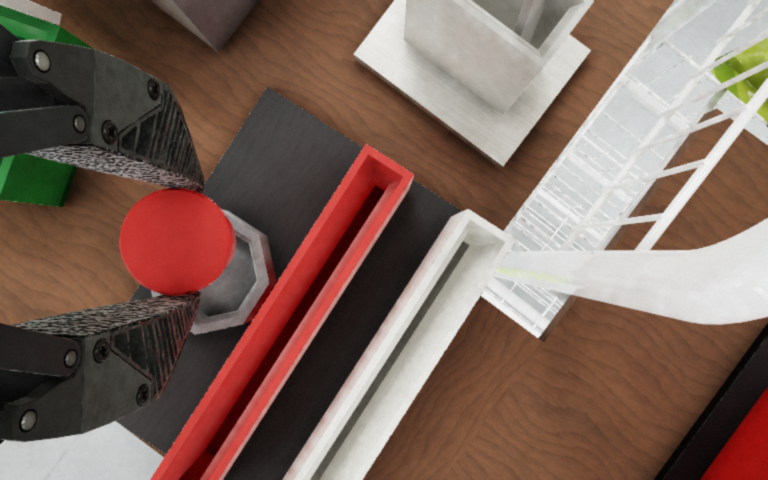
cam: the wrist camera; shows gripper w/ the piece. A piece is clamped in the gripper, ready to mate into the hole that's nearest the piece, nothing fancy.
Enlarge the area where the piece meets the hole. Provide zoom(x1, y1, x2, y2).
zoom(0, 90, 290, 380)
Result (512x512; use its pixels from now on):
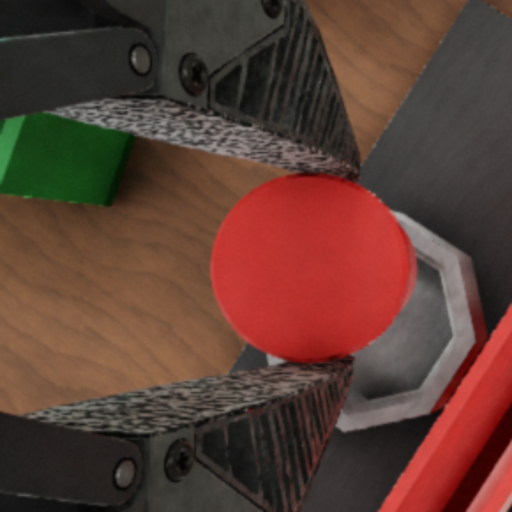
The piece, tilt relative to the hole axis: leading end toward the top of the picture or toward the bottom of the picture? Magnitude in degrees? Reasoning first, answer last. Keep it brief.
Leading end at (350, 268)
30 mm back along its center line: (314, 267)
If it were straight, that would be at (298, 267)
The difference has a component of 1.2 px toward the bottom of the picture
At about 4.69 px/mm, that's 1.2 / 4.69 = 0.3 mm
Its tail end leans asin(0.3 / 30) = 1° that way, so its leading end points toward the top of the picture
Answer: 1 degree up
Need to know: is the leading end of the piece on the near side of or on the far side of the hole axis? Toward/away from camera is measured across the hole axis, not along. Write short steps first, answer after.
Leading end at (350, 268), hole at (365, 320)
Gap along the axis ≈ 10.9 mm
Pushed straight in, it lands at (366, 268)
Its miss has a component of 3.8 px to the near side
Scale that way ≈ 3.86 px/mm
Offset = 3.8 / 3.86 = 1.0 mm
Answer: near side
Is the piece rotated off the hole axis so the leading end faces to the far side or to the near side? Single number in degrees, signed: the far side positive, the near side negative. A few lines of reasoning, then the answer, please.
Leading end at (350, 268)
30 mm back along its center line: (314, 267)
If it were straight, that would be at (298, 267)
The difference has a component of 15.9 px to the near side
At about 4.67 px/mm, that's 15.9 / 4.67 = 3.4 mm
Its tail end leans asin(3.4 / 30) = 7° that way, so its leading end points to the far side
Answer: 7
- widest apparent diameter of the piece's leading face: 135 px
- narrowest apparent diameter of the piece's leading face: 130 px
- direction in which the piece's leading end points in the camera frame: [-0.10, 0.01, 0.99]
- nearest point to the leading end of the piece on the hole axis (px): (349, 322)
